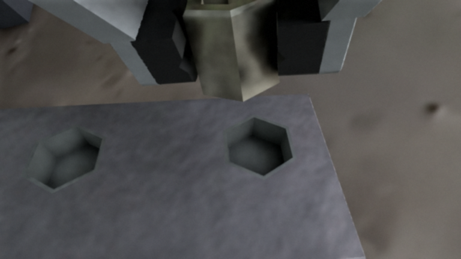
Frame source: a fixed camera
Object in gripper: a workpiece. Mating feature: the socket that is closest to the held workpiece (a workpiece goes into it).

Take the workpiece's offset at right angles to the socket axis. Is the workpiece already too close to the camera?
Yes

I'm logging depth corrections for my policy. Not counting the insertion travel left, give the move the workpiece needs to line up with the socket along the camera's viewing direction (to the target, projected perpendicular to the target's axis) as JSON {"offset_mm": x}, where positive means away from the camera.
{"offset_mm": 2.1}

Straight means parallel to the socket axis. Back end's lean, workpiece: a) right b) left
b

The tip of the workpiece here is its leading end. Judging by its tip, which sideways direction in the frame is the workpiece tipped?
Right

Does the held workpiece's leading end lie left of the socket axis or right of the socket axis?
left

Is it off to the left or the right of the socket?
left

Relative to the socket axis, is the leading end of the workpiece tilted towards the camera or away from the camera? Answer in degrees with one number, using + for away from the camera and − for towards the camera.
-10

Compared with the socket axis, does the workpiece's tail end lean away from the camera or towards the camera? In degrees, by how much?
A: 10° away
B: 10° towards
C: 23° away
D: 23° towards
A
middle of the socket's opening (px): [258, 144]
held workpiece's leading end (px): [239, 77]
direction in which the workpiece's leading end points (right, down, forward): [0.15, 0.73, 0.67]
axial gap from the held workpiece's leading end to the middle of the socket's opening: 36.5 mm
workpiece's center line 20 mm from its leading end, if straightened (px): [241, 10]
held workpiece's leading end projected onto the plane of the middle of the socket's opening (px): [236, 146]
